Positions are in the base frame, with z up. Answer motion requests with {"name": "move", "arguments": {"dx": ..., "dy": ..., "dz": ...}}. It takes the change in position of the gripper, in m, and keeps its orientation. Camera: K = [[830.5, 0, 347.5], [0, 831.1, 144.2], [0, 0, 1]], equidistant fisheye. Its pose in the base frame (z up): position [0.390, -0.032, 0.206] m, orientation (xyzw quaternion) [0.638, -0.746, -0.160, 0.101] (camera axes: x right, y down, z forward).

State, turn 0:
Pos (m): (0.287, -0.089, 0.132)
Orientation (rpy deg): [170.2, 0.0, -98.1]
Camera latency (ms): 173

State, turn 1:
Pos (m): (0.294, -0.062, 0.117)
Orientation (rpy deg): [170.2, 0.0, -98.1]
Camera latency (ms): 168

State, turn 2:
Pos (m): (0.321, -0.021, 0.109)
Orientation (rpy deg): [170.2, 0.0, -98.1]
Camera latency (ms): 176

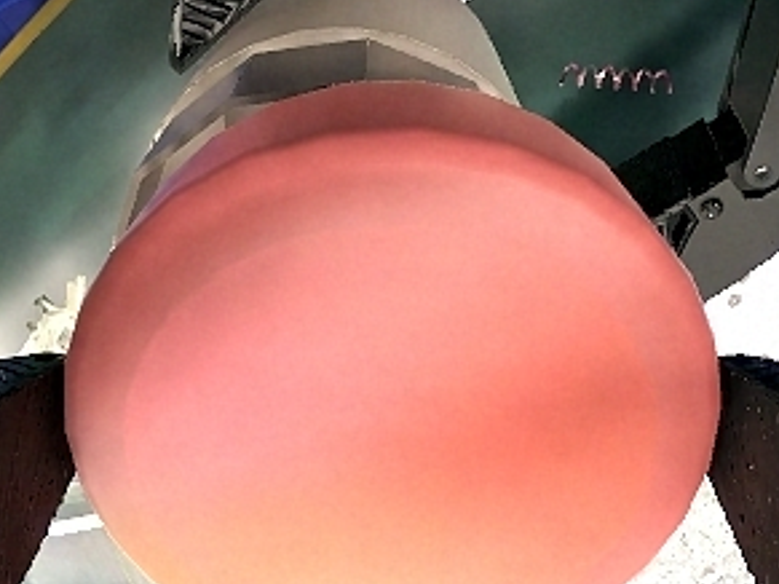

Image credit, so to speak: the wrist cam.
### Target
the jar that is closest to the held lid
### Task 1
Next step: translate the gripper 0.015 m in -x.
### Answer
{"name": "move", "arguments": {"dx": -0.015, "dy": 0.000, "dz": 0.000}}
